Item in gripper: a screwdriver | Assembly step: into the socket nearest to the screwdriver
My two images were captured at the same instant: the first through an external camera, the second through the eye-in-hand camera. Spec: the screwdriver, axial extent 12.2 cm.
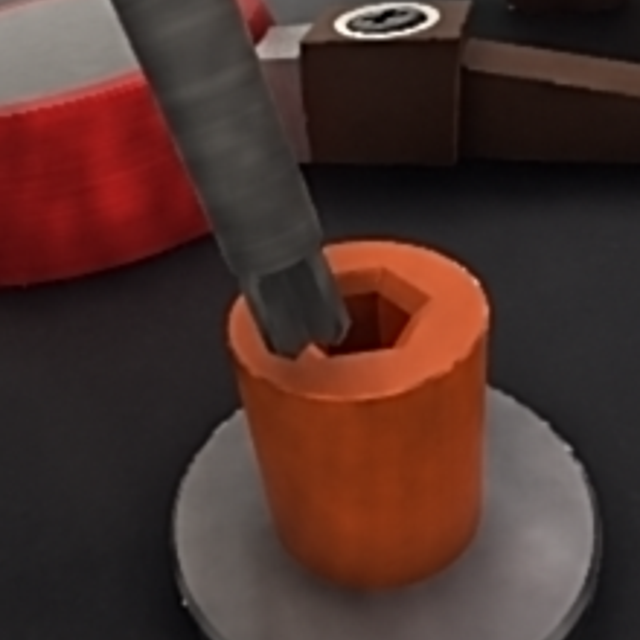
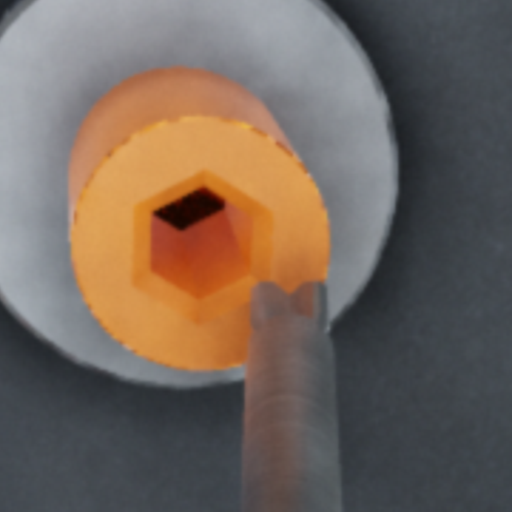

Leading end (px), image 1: (311, 337)
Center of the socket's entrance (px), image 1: (352, 309)
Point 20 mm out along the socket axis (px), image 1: (334, 137)
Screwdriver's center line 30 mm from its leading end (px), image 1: (186, 30)
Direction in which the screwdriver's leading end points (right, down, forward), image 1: [0.36, 0.80, 0.47]
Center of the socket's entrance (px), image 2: (202, 249)
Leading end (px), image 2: (289, 305)
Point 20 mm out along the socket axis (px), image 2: (220, 304)
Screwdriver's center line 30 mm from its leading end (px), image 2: (291, 461)
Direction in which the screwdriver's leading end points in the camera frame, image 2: [-0.06, -0.62, 0.78]
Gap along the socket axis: 4.2 mm
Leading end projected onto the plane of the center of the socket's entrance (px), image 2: (284, 294)
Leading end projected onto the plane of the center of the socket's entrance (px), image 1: (316, 369)
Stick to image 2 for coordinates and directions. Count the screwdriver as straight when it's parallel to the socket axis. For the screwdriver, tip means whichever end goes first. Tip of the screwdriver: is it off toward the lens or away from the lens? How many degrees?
Toward the lens, 8°
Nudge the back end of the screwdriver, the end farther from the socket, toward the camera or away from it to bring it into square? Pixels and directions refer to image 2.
Toward the camera
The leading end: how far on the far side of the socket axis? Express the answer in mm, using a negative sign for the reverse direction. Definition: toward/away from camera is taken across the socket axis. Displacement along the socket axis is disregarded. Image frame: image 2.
7.9
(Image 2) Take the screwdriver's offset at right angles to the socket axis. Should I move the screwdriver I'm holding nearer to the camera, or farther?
I should move it nearer.
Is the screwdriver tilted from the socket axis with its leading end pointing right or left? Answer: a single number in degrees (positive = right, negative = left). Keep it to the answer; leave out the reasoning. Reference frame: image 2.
11
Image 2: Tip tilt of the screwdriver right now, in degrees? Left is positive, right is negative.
-11°
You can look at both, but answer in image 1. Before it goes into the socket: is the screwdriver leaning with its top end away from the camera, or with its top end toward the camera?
away
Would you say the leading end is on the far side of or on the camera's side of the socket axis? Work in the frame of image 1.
Camera's side
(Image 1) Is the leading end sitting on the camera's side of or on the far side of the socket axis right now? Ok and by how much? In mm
Camera's side, 9.3 mm
